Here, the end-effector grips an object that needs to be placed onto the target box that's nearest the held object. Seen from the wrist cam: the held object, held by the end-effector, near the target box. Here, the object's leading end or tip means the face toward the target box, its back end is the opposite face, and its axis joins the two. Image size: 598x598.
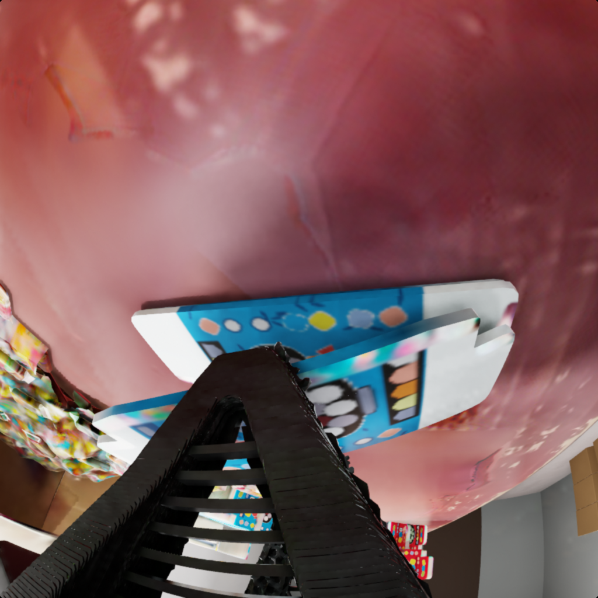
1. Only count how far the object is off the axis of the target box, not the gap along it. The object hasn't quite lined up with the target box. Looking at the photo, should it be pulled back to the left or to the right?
It should be pulled back to the right.

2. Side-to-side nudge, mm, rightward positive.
0.7 mm

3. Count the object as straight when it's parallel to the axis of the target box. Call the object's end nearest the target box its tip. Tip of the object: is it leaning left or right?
Left.

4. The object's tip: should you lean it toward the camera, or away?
toward

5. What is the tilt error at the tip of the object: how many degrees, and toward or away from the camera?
3° away from the camera

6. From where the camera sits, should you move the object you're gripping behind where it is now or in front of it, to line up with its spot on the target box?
Behind
